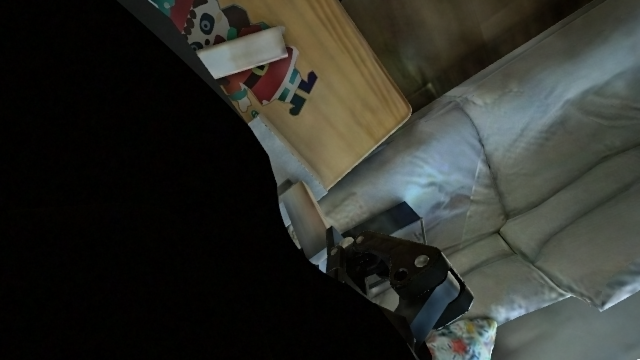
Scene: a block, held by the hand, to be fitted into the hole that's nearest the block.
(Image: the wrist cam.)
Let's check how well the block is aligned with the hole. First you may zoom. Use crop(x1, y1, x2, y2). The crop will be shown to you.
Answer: crop(220, 160, 350, 290)
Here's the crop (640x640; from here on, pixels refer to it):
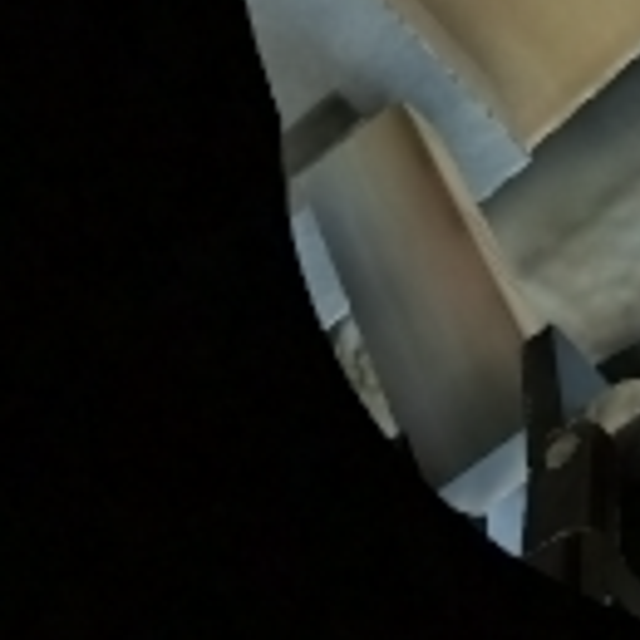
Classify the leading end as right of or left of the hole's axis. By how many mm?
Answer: 11.6 mm right
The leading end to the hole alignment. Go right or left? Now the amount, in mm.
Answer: 11.6 mm left
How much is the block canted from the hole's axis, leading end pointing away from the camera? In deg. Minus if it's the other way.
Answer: -21
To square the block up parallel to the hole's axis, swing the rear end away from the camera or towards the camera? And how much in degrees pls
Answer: 21° towards
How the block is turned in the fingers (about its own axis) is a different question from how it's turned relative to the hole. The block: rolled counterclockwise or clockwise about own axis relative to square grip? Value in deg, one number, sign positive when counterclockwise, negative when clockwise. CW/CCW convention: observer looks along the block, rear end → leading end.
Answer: -1
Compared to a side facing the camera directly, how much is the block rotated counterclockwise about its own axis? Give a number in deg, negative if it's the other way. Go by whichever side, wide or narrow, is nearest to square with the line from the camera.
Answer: 19
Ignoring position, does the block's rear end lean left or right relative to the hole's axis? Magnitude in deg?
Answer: 14° right
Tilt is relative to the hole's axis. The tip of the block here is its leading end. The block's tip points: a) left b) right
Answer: a
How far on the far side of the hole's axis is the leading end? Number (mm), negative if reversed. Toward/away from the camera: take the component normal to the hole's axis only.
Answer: -1.5
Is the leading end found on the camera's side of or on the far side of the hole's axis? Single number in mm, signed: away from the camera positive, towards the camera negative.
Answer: -1.5
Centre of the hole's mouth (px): [310, 156]
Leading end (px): [368, 153]
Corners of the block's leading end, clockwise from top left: [297, 176], [399, 96], [438, 131], [339, 208]
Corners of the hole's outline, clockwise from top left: [235, 173], [334, 87], [385, 139], [287, 222]
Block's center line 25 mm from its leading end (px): [408, 241]
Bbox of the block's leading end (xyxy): [297, 96, 438, 208]
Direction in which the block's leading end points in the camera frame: [-0.37, -0.62, 0.69]
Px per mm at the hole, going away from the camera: 4.5
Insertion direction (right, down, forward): [-0.14, -0.34, 0.93]
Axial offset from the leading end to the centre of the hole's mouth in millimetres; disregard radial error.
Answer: Can't tell exactly at this size: roughly 0 to 23 mm. A closer look would settle it.
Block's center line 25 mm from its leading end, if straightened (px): [375, 206]
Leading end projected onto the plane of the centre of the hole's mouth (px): [367, 145]
